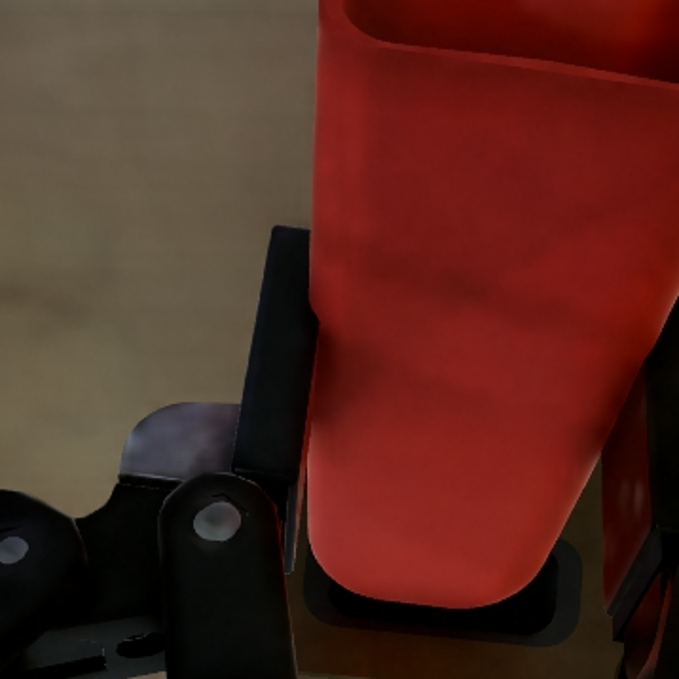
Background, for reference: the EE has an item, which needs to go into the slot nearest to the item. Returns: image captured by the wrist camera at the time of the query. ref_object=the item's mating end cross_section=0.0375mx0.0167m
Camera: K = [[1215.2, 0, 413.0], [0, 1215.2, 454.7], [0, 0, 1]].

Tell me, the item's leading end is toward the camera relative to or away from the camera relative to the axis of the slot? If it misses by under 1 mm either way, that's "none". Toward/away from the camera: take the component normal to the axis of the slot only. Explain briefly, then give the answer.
Leading end at [418, 569], slot at [445, 578]
Gap along the axis ≈ 4.7 mm
Pushed straight in, it lands at [415, 583]
Its miss has a component of 11.6 px toward the camera
Scale that way ≈ 5.24 px/mm
Offset = 11.6 / 5.24 = 2.2 mm
So: toward
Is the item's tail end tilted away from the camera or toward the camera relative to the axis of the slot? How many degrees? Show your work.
Leading end at [418, 569]
50 mm back along its center line: [463, 382]
If it were straight, that would be at [461, 381]
The difference has a component of 0.2 px away from the camera
At about 6.02 px/mm, that's 0.2 / 6.02 = 0.0 mm
Its tail end leans asin(0.0 / 50) = 0° that way
So: 0 deg
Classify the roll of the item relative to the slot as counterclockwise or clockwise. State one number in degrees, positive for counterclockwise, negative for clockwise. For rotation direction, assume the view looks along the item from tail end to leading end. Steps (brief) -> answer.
Across its leading end, its midline runs from [354, 561] to [482, 577]
Matched to the slot, that would run from [354, 562] to [482, 576]
So it's rolled about 1° clockwise
So: -1
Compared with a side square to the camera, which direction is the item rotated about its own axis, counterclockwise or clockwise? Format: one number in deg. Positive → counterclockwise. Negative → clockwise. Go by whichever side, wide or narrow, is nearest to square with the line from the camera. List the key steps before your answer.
Across its leading end, its midline runs from [354, 561] to [482, 577]
Square to the camera, that would run from [355, 554] to [481, 584]
So it's rolled about 8° counterclockwise
So: +8
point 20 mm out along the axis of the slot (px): [462, 516]
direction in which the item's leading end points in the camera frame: [-0.11, 0.56, 0.82]
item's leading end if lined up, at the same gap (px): [449, 565]
